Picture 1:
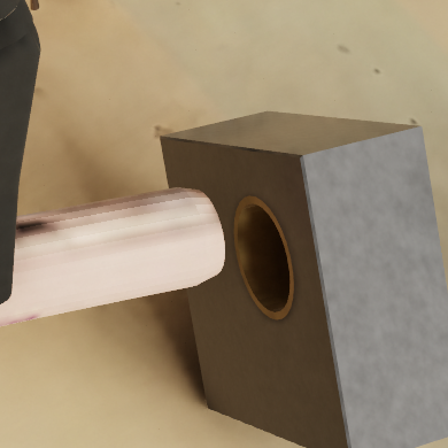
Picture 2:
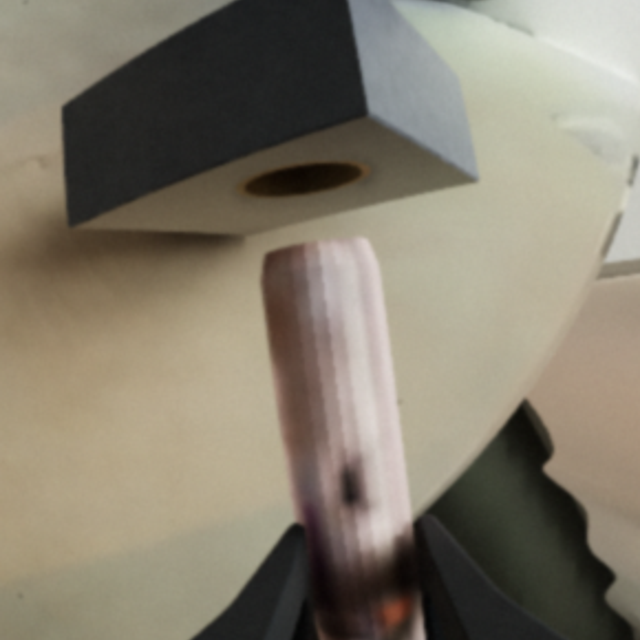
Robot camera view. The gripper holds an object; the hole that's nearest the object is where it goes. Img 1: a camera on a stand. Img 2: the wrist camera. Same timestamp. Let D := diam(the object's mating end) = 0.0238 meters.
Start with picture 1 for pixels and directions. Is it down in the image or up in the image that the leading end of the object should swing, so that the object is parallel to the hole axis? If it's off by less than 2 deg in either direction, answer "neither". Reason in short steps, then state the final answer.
Leading end at (204, 232)
30 mm back along its center line: (87, 261)
If it were straight, that would be at (87, 262)
The difference has a component of 1.4 px up in the image
At about 4.39 px/mm, that's 1.4 / 4.39 = 0.3 mm
Its rear end leans asin(0.3 / 30) = 1° that way, so its leading end points down in the image
Answer: neither
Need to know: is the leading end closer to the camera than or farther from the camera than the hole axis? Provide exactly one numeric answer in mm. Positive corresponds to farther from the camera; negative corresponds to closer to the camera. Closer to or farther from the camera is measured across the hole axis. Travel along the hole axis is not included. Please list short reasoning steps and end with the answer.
Picture 1: leading end at (204, 232), hole at (263, 258)
Picture 2: leading end at (315, 247), hole at (303, 180)
Let g be the gap along the axis, d the offset away from picture 1's camera, and s the offset downward in picture 1
s ≈ -9.5 mm
In picture 1 it looks 11.6 mm out along the axis: 0.91 g + 0.41 d = 11.6
In picture 2 it looks 0.4 mm across the axis (right is positive): -0.74 d + 0.67 s = 0.4
Solving: g = 16.9 mm, d = -9.1 mm
Answer: -9.1
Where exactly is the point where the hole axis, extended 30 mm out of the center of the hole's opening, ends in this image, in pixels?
(150, 288)
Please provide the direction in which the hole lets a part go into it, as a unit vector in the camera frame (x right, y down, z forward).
[0.86, -0.22, 0.45]
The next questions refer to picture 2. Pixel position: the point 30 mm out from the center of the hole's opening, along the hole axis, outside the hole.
(323, 313)
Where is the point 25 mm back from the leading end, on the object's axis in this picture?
(335, 373)
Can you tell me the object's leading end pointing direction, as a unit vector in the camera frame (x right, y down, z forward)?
[-0.15, -0.99, -0.03]
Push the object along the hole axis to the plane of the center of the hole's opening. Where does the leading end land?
(303, 165)
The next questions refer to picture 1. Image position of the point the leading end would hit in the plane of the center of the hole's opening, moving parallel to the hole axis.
(268, 215)
